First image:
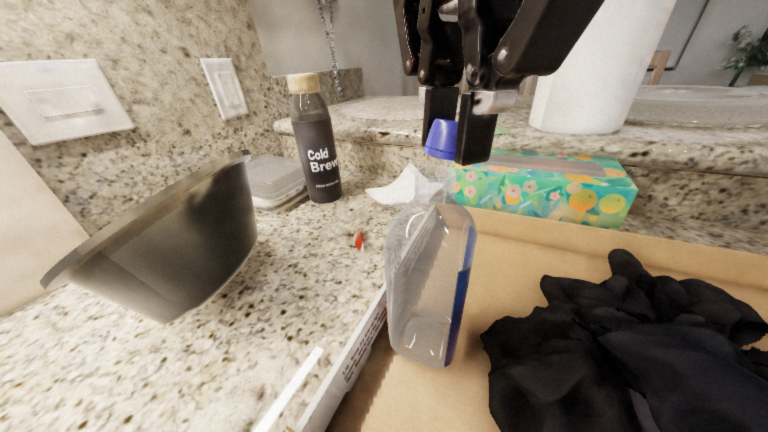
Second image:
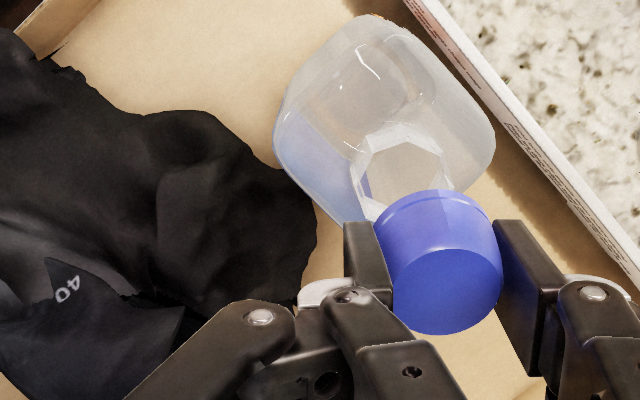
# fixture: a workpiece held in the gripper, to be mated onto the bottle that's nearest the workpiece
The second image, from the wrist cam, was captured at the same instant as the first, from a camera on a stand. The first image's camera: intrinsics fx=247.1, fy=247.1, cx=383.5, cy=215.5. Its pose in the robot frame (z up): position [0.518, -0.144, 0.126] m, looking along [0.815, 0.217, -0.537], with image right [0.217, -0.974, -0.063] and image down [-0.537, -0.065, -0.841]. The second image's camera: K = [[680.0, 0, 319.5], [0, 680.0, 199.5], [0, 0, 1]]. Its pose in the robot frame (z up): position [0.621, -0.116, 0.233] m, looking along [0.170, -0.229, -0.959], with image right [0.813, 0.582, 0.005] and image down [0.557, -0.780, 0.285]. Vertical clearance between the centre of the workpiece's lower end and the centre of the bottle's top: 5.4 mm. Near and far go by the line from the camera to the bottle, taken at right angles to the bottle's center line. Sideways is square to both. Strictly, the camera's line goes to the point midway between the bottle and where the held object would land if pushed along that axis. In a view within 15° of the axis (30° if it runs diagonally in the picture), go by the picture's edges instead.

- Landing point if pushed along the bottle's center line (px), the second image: (425, 233)
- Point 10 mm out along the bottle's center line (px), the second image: (408, 196)
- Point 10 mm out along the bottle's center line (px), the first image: (435, 156)
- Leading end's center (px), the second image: (428, 240)
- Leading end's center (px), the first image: (447, 156)
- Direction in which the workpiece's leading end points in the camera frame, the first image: [-0.14, 0.90, 0.42]
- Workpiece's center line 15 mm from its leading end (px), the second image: (440, 276)
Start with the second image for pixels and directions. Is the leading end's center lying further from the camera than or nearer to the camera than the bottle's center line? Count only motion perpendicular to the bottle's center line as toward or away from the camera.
Further
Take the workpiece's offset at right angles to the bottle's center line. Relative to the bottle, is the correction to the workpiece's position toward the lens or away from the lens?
Toward the lens
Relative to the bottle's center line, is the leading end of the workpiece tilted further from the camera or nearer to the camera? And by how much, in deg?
13° nearer
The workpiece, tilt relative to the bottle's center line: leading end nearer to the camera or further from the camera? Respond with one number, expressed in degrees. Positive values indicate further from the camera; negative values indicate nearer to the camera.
-13
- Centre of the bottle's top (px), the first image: (435, 172)
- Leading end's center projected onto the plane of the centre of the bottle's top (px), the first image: (447, 164)
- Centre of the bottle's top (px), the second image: (403, 185)
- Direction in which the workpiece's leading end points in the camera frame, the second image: [-0.04, -0.51, 0.86]
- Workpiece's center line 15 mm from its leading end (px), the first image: (453, 132)
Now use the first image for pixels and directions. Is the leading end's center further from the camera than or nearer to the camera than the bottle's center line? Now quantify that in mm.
13 mm further
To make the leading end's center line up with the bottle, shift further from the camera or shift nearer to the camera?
Nearer
